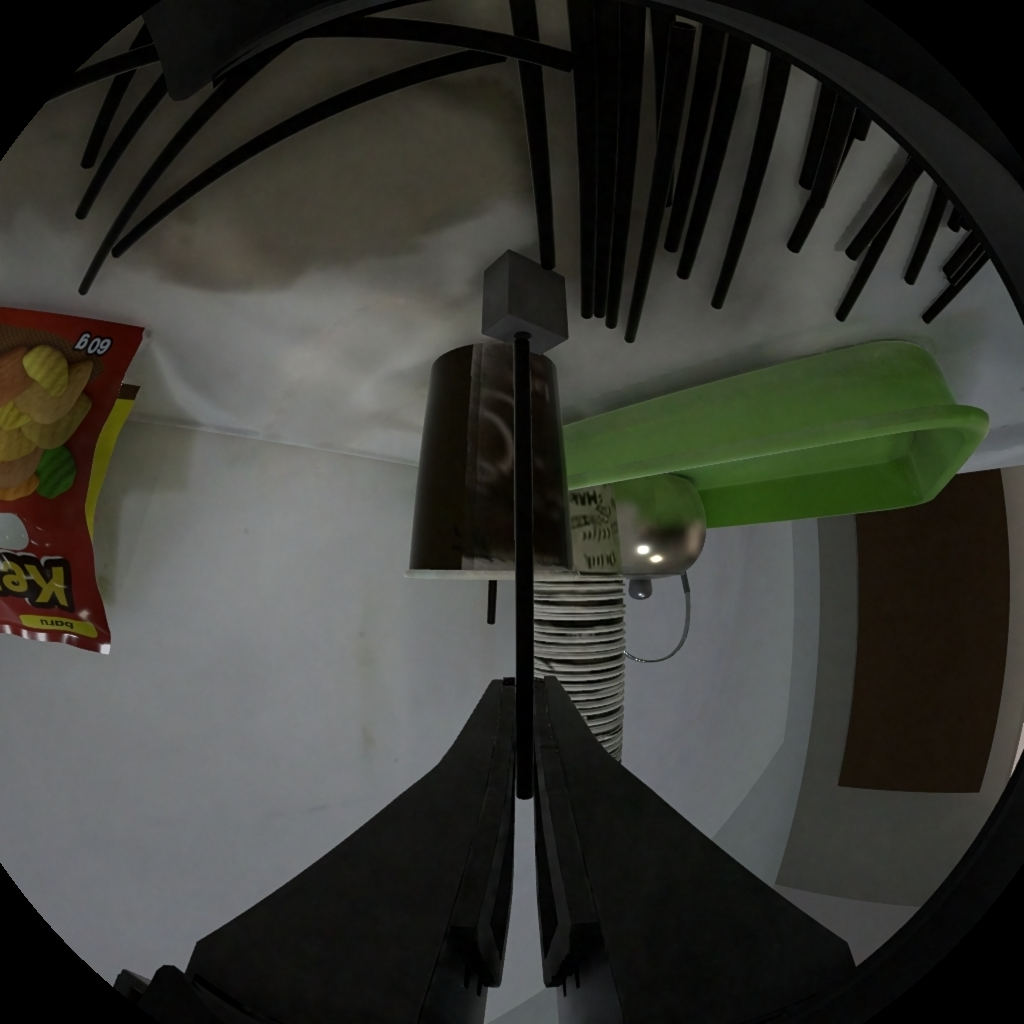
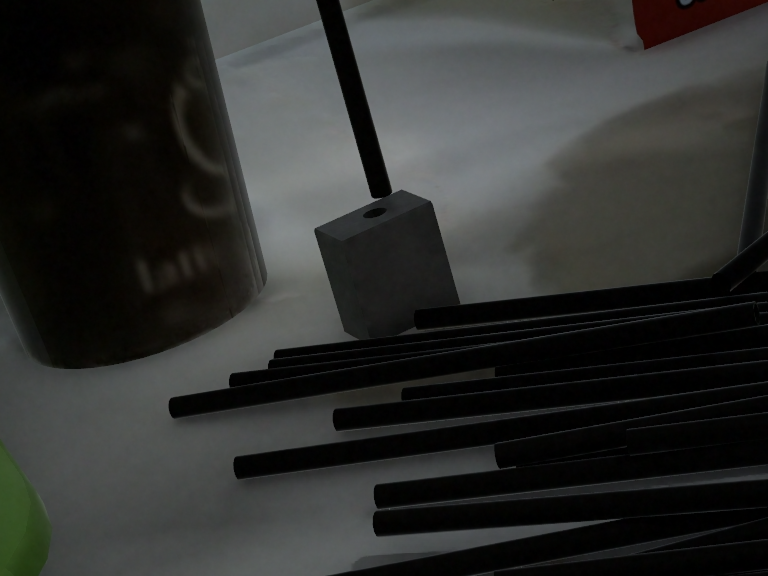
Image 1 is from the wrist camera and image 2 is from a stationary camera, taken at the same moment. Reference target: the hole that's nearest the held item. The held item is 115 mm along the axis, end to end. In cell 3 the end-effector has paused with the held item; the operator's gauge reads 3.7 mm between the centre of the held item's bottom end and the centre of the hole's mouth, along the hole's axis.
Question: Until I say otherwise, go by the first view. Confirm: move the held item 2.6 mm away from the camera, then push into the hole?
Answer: Yes. It's already straight, so go ahead.
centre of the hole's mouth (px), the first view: (522, 335)
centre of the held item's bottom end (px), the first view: (521, 342)
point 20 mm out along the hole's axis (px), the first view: (523, 402)
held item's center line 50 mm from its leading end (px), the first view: (524, 533)
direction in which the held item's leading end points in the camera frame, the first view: [-0.01, -0.99, 0.15]
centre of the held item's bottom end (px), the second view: (382, 194)
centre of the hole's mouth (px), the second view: (374, 213)
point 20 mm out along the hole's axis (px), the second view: (347, 119)
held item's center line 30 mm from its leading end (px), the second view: (342, 51)
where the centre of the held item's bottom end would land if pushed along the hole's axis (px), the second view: (387, 211)
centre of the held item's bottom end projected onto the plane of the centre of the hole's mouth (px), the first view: (521, 330)
